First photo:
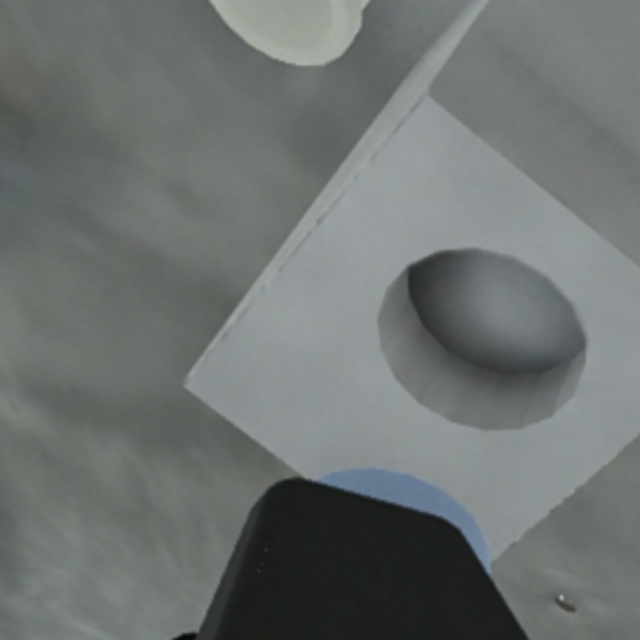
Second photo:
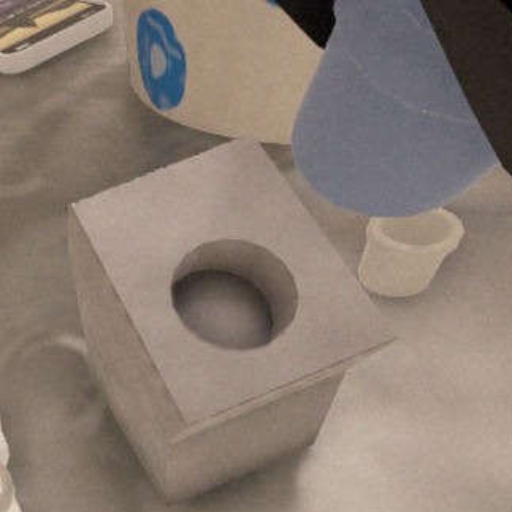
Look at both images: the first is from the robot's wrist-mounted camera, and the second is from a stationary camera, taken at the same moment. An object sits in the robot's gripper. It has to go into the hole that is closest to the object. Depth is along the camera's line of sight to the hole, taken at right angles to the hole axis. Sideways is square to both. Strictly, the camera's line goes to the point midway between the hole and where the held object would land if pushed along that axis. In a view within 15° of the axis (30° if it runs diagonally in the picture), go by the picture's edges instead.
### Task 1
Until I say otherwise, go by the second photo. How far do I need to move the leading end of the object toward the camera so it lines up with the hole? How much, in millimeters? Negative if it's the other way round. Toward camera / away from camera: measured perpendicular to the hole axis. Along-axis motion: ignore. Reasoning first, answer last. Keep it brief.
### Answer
The second photo: leading end at x=382, y=143, hole at x=233, y=292
The first photo: leading end at x=383, y=549, hole at x=480, y=342
Let g be the gap along the axis, d the offset away from the second photo's camera, and s the offset to the right in the second photo
s ≈ 3.6 mm
In the second photo it looks 18.4 mm out along the axis: 0.54 g + 0.84 d - 0.03 s = 18.4
In the first photo it looks -0.2 mm across the axis (right is positive): -0.98 d - 0.21 s = -0.2
Solving: g = 35.2 mm, d = -0.6 mm
Answer: -0.6

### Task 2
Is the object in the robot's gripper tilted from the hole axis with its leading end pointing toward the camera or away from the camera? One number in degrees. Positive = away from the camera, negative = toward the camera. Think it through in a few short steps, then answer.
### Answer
If it were straight, the object would be seen about 50° from end-on
It's seen about 43° from end-on
Its back end leans 50 - 43 = 7° toward the camera, so its leading end points away from the camera
Answer: 7

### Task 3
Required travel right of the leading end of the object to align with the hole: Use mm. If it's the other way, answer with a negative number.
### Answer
-3.6
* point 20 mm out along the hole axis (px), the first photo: x=424, y=464
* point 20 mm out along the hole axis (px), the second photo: x=284, y=218
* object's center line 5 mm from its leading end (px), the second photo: x=413, y=102
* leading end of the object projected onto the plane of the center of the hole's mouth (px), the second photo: x=250, y=306
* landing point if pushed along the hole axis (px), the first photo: x=491, y=313
